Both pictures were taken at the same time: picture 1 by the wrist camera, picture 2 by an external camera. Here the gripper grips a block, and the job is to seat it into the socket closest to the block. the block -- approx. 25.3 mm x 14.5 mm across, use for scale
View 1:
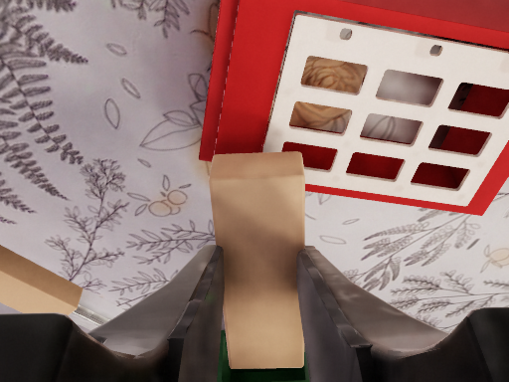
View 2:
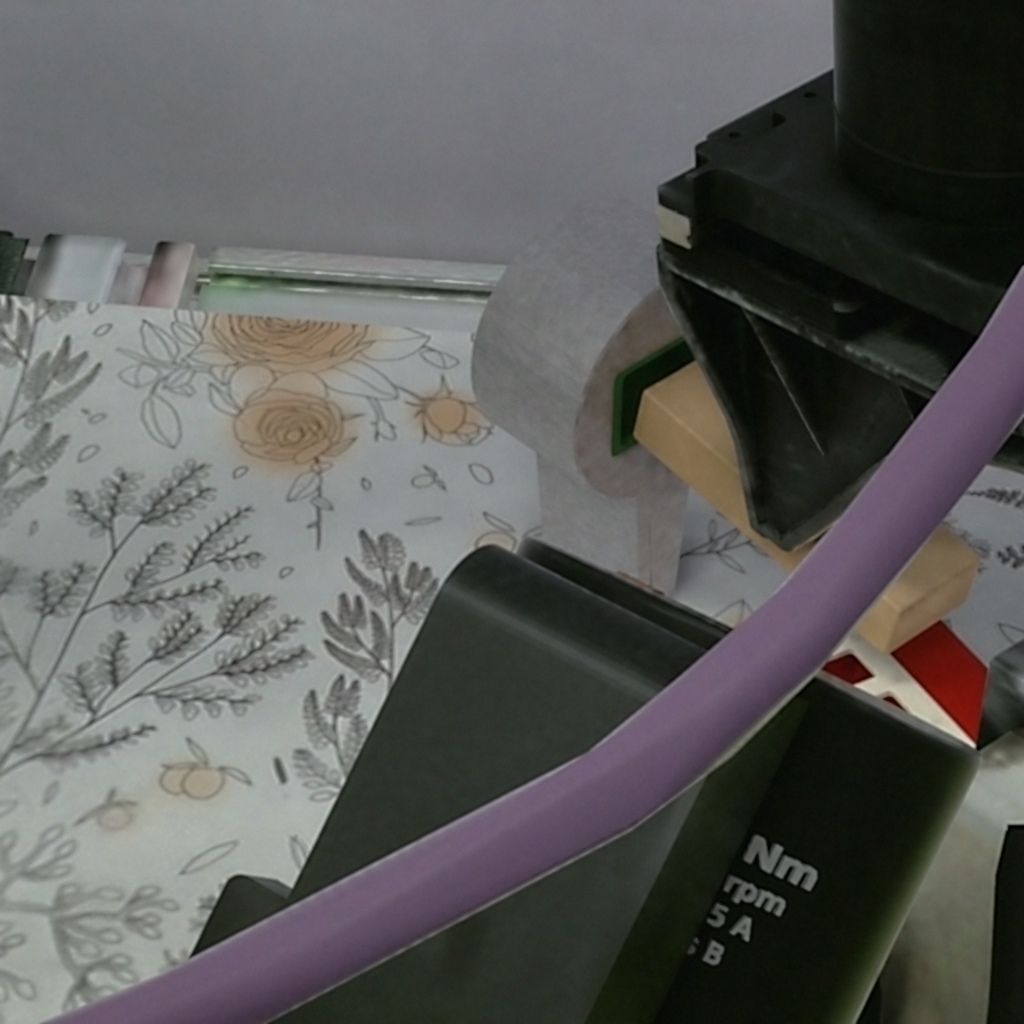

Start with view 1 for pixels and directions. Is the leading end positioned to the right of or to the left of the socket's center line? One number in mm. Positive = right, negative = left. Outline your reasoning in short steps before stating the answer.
Leading end at (266, 352), socket at (264, 356)
Gap along the axis ≈ 2.8 mm
Pushed straight in, it lands at (266, 356)
Its miss has a component of 1.9 px right
Scale that way ≈ 2.83 px/mm
Offset = 1.9 / 2.83 = 0.7 mm
So: 0.7
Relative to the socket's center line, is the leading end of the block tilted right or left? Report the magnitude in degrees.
left, 1°
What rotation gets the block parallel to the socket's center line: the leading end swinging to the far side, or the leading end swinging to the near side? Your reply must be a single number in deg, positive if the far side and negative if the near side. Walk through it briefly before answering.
If it were straight, the block would be seen about 31° from end-on
It's seen about 41° from end-on
Its tail end leans 41 - 31 = 10° to the far side, so its leading end points to the near side
So: 10
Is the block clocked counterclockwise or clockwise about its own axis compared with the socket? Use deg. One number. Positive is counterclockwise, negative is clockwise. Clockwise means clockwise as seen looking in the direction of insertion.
-1
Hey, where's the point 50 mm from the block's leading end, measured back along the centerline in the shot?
(260, 237)
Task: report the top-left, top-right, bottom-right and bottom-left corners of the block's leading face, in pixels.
(231, 337), (301, 335), (304, 368), (229, 370)
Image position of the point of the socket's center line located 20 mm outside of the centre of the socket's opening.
(262, 323)
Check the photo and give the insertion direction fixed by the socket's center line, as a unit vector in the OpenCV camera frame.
[0.06, 0.75, 0.66]
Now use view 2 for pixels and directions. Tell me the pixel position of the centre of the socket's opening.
(671, 382)
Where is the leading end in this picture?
(678, 388)
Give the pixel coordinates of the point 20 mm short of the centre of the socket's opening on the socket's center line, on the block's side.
(739, 426)
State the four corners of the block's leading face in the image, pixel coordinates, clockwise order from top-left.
(641, 389), (726, 340), (714, 388), (630, 437)
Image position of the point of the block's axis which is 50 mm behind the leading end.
(846, 532)
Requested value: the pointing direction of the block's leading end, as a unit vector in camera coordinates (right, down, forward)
[-0.67, -0.60, 0.44]
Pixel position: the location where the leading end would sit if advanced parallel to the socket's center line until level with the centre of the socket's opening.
(669, 382)
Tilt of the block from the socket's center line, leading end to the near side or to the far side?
near side
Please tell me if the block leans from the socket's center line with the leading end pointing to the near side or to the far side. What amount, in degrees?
near side, 6°
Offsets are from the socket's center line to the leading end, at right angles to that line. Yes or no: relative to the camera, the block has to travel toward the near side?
No
